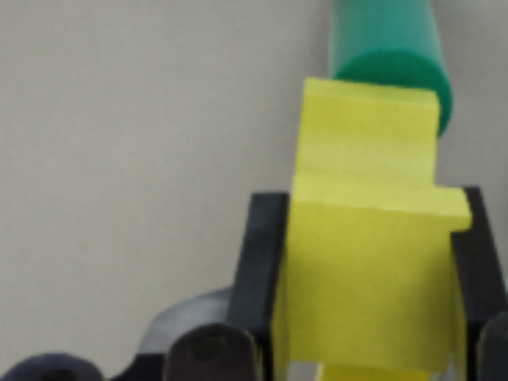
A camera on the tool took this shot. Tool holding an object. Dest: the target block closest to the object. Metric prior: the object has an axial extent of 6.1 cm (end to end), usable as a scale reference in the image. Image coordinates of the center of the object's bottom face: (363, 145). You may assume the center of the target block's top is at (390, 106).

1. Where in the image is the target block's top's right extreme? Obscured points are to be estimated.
(453, 103)
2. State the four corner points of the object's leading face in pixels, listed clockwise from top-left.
(305, 76), (436, 90), (419, 211), (291, 198)
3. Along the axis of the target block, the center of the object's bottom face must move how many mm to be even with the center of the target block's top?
2.0 mm
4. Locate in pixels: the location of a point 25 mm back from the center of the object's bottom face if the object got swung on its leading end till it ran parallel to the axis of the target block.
(364, 204)
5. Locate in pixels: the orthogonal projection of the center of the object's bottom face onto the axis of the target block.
(390, 110)
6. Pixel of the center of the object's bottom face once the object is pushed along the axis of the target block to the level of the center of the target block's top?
(363, 140)
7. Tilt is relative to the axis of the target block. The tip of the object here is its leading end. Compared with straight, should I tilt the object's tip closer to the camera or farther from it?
Closer to the camera.
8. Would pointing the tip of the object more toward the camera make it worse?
No
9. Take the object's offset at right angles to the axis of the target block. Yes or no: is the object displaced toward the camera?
No
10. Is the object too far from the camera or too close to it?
Too far from the camera, by 8.2 mm.
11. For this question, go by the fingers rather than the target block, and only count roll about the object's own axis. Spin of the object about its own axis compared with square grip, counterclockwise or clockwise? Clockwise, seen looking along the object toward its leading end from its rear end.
Clockwise
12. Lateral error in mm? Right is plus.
-6.5 mm
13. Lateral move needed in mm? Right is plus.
6.5 mm
